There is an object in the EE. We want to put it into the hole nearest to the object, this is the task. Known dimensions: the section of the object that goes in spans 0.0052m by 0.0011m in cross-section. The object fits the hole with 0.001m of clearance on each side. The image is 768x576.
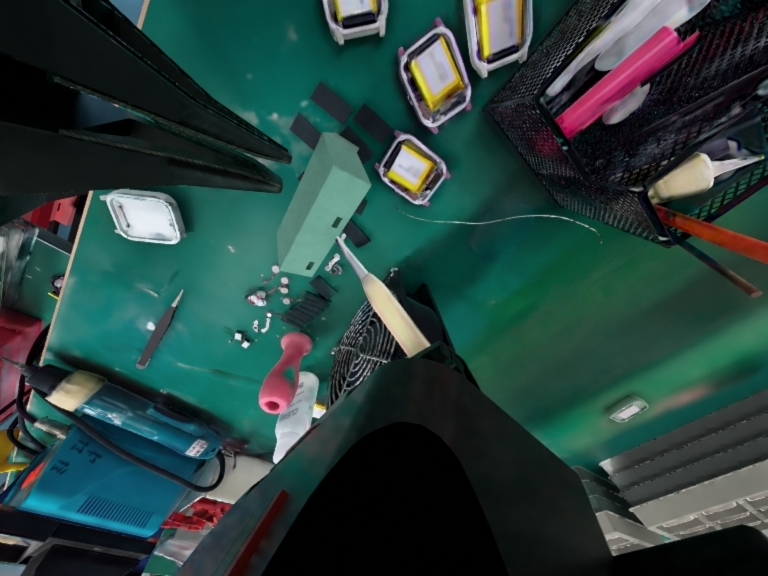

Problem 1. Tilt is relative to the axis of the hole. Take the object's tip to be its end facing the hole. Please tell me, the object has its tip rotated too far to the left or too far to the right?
Too far to the left.
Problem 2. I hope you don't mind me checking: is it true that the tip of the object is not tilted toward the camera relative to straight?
No
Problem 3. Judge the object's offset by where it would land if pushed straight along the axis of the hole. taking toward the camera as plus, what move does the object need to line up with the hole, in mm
+6 mm
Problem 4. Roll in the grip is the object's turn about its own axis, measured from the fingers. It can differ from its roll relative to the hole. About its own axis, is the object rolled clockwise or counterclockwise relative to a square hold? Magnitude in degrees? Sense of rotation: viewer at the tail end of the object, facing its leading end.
Can't tell exactly from this view: somewhere between 7 degrees clockwise and 23 degrees counterclockwise. I'd look again from closer, or from another side.
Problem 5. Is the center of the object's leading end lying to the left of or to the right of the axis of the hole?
Left
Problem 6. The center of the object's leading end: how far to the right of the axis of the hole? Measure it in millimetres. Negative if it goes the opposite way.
-2
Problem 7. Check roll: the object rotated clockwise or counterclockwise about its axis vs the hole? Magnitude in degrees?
Can't tell exactly from this view: somewhere between 18 degrees clockwise and 12 degrees counterclockwise. A closer look or another angle would help.
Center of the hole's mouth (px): (336, 222)
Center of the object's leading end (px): (336, 238)
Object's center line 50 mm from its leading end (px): (387, 307)
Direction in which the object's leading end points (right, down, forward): [-0.54, -0.71, 0.44]
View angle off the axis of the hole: 39 degrees
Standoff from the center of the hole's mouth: 5 mm
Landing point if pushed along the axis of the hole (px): (335, 232)
